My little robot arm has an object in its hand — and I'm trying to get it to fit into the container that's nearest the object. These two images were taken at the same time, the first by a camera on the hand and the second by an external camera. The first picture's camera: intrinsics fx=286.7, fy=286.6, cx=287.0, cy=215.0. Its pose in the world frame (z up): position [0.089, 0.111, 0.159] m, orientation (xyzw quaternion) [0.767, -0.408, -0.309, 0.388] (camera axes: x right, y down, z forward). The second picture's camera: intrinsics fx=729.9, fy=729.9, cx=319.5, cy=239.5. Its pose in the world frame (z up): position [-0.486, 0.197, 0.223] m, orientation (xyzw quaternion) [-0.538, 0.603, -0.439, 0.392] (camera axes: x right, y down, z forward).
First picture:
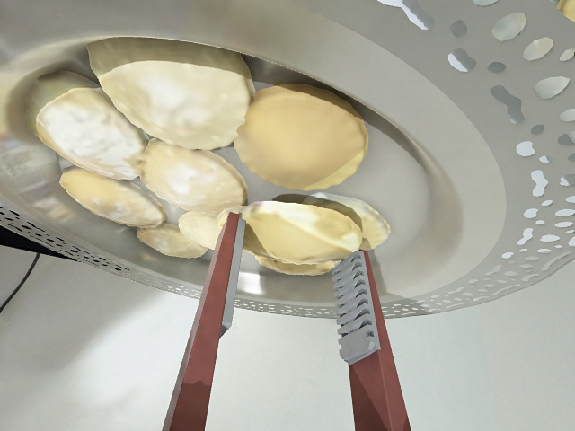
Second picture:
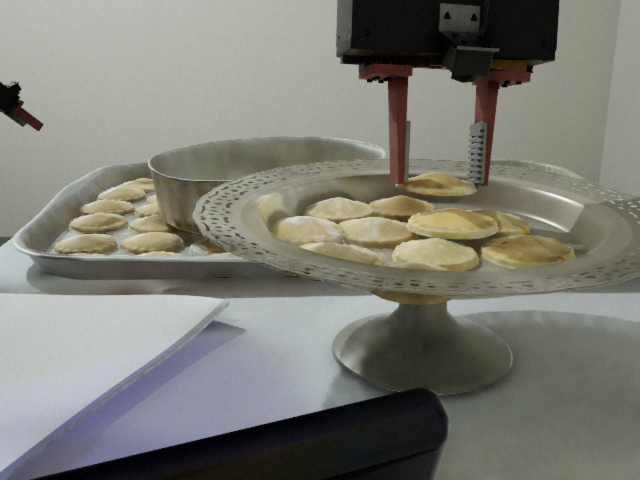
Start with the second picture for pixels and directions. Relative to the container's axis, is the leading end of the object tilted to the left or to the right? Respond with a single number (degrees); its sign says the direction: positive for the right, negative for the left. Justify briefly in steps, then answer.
Leading end at (437, 188)
10 mm back along its center line: (438, 174)
If it were straight, that would be at (437, 174)
The difference has a component of 0.6 px to the right
At about 1.48 px/mm, that's 0.6 / 1.48 = 0.4 mm
Its rear end leans asin(0.4 / 10) = 2° that way, so its leading end points to the left
=> -2

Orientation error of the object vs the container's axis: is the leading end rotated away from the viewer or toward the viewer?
Toward

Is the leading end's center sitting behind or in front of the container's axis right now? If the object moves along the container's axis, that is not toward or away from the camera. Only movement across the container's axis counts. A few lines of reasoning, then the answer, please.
The second picture: leading end at (437, 188), container at (430, 212)
The first picture: leading end at (298, 234), container at (234, 244)
Let g be the gap along the axis, d the offset away from the second picture's camera, and s the offset to the right in the second picture
s ≈ 3.9 mm
In the second picture it looks 16.4 mm out along the axis: 0.96 g + 0.27 d = 16.4
In the first picture it looks -10.8 mm out along the axis: 0.92 g - 0.34 d + 0.19 s = -10.8
Solving: g = 4.3 mm, d = 45.5 mm
=> Behind
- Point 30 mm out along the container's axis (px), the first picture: (218, 299)
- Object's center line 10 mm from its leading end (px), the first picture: (297, 256)
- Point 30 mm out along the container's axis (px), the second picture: (432, 165)
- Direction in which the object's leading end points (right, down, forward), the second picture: [-0.05, 0.97, 0.25]
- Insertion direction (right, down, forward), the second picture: [0.00, 0.95, 0.31]
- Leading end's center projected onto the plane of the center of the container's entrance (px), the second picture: (436, 194)
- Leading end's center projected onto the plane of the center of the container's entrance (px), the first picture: (300, 226)
